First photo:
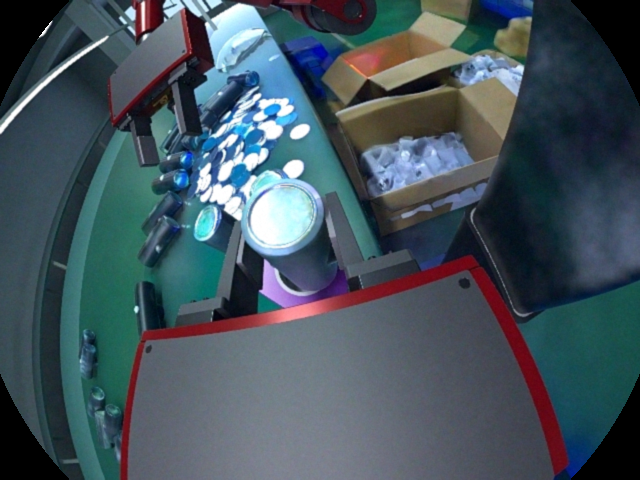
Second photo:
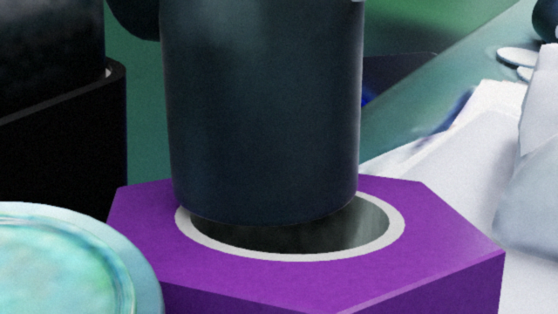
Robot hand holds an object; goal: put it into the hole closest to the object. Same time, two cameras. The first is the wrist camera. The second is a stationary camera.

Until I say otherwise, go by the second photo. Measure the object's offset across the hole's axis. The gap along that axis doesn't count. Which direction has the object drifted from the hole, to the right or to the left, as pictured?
It has drifted to the left.
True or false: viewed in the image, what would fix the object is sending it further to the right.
True
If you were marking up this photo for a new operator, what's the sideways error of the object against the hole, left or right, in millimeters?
Left, 6.3 mm
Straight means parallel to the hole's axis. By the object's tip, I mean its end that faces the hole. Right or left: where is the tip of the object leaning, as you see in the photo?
right
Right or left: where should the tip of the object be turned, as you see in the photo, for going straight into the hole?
left
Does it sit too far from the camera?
Yes.
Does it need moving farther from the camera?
No.
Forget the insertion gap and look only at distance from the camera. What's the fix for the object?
Move it toward the camera.
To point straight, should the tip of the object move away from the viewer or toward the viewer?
toward
